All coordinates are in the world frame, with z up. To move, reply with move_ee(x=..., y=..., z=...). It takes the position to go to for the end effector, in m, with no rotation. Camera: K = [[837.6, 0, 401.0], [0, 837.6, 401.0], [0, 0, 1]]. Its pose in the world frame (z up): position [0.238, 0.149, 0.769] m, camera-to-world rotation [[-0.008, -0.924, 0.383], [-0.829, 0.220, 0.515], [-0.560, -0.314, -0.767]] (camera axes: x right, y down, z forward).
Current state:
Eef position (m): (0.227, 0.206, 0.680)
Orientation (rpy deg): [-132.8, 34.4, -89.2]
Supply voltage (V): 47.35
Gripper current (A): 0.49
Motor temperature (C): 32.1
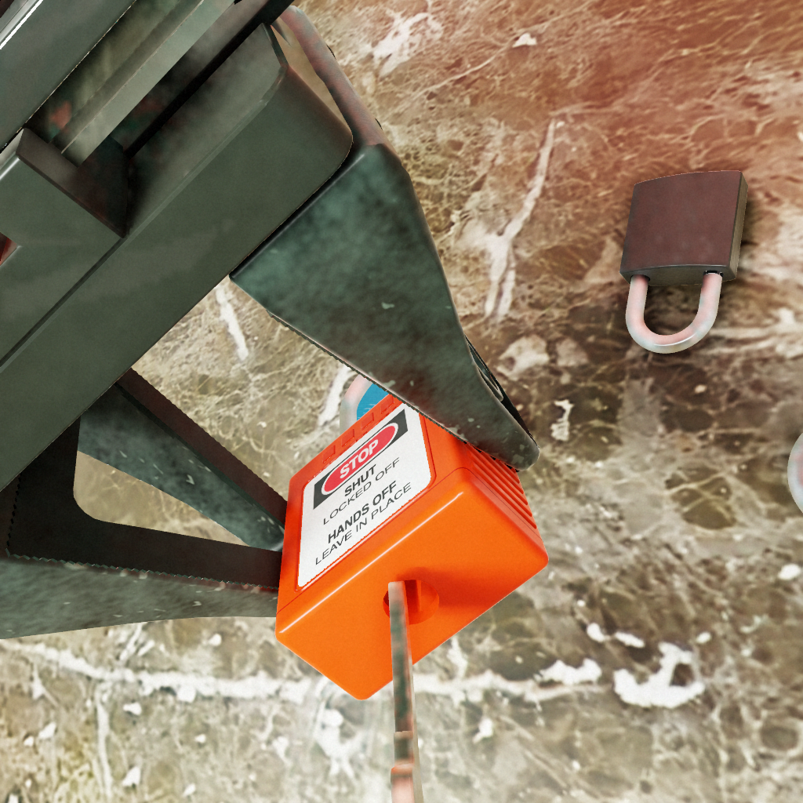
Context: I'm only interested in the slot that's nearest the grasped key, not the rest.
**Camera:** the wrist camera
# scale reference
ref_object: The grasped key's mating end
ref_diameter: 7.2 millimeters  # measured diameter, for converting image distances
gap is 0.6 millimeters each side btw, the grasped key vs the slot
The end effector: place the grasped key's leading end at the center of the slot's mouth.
move_ee(x=0.225, y=0.206, z=0.676)
